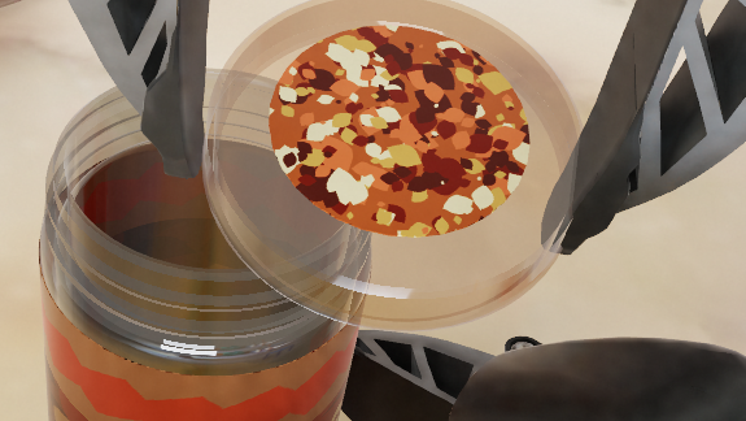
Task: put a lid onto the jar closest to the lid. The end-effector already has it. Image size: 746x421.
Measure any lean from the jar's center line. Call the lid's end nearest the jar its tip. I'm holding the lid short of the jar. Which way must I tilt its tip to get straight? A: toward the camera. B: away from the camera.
A
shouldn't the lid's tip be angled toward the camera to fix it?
yes
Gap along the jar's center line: 8.1 mm
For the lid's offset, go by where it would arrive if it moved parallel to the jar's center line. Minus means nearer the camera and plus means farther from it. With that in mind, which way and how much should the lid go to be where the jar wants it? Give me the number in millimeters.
+3.7 mm
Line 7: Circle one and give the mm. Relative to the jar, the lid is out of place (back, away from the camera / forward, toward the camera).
Forward, toward the camera, 3.7 mm
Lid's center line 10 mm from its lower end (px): x=398, y=132
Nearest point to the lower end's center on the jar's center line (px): x=218, y=126
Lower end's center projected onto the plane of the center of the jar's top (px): x=382, y=199
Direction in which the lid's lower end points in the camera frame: [-0.09, 0.55, 0.83]
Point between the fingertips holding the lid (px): x=389, y=166
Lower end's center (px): x=390, y=166
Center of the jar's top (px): x=215, y=160
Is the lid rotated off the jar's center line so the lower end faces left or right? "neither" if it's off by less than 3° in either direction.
neither
